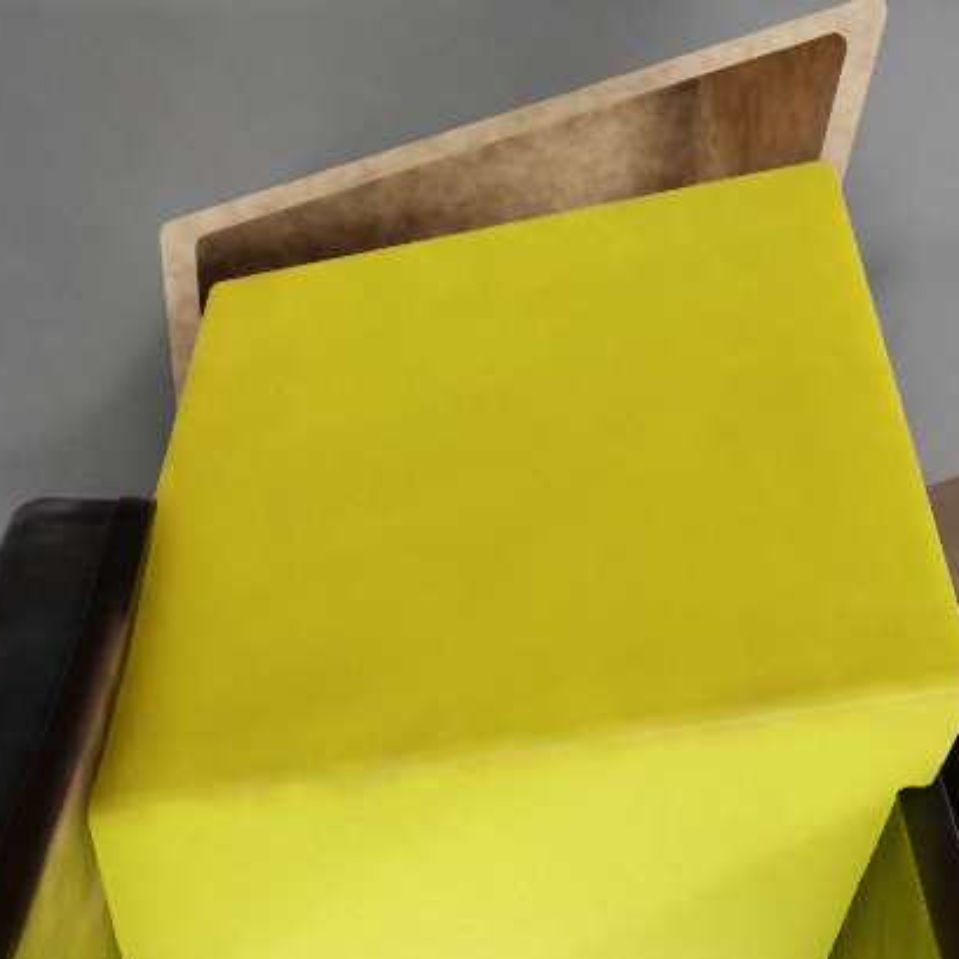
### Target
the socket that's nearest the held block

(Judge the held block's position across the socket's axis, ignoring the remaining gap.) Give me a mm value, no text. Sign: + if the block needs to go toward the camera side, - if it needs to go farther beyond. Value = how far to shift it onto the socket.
-2
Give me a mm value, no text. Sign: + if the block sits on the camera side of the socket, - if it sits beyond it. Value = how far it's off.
2
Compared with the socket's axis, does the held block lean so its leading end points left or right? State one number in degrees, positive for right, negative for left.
12
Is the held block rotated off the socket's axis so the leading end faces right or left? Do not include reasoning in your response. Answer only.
Right
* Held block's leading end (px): (491, 399)
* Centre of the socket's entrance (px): (501, 352)
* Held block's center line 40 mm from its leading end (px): (475, 927)
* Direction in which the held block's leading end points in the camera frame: [0.00, -0.71, 0.70]
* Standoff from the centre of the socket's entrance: 7 mm
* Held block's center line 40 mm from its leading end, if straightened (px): (646, 910)
